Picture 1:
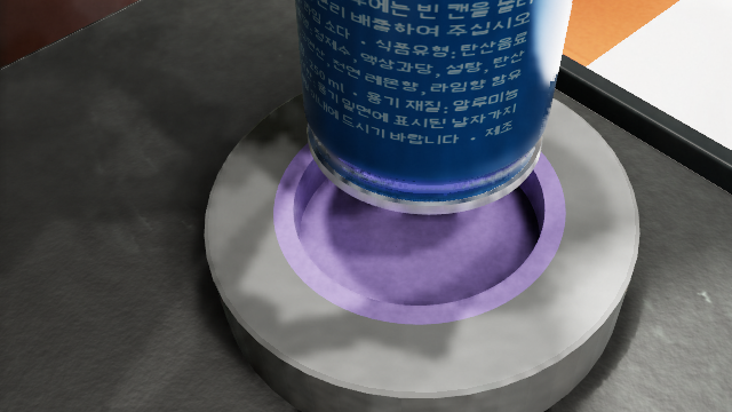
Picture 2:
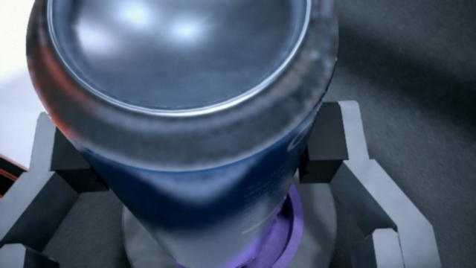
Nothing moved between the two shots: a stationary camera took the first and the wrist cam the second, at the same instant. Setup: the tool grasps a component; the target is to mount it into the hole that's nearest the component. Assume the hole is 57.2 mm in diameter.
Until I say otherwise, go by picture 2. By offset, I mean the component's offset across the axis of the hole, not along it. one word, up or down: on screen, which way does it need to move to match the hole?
up
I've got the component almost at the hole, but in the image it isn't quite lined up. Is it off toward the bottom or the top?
bottom
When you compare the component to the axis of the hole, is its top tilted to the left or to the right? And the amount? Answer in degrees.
Left, 5°
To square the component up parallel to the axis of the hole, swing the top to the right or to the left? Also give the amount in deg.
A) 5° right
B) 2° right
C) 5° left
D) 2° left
A
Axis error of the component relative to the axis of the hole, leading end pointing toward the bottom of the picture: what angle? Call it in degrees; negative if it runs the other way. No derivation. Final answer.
1
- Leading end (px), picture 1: [423, 132]
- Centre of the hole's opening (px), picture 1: [417, 200]
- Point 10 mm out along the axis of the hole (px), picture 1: [417, 170]
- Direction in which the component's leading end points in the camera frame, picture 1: [0.01, 0.70, 0.71]
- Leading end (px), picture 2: [214, 210]
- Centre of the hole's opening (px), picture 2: [231, 214]
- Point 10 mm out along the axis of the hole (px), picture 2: [233, 209]
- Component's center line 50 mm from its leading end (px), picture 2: [208, 172]
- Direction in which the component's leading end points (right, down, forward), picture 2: [-0.01, 0.40, 0.92]
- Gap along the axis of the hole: 13 mm
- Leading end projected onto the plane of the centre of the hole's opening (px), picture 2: [213, 217]
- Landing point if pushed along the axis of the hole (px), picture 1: [423, 172]
